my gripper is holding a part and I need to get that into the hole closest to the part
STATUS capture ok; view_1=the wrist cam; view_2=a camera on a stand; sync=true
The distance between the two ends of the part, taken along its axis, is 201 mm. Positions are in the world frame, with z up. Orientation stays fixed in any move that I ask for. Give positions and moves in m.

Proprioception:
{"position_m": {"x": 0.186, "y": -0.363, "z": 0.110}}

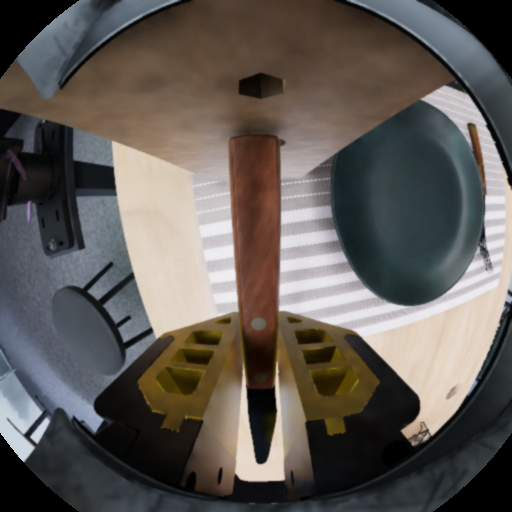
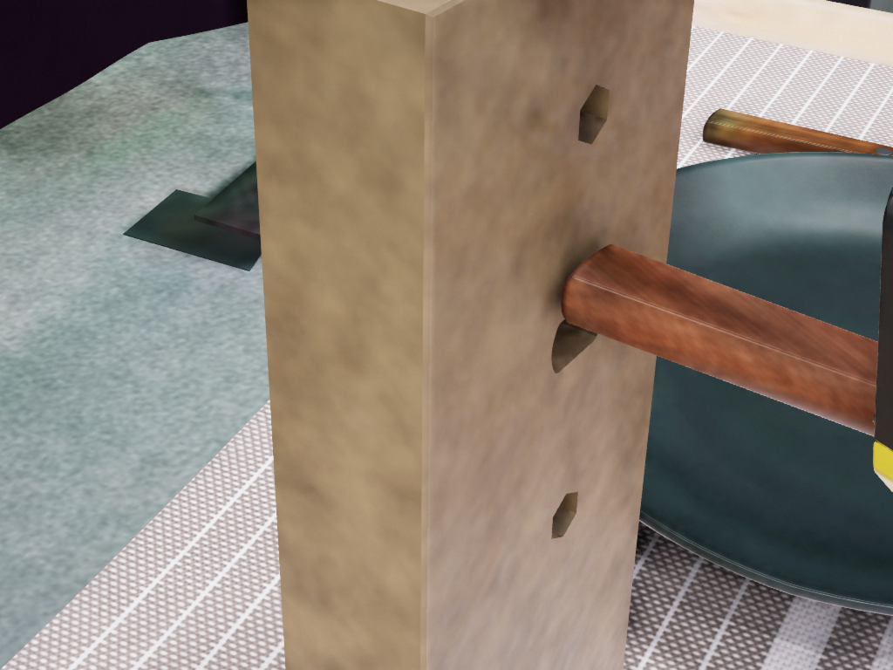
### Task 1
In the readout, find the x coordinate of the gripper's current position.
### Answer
0.186 m
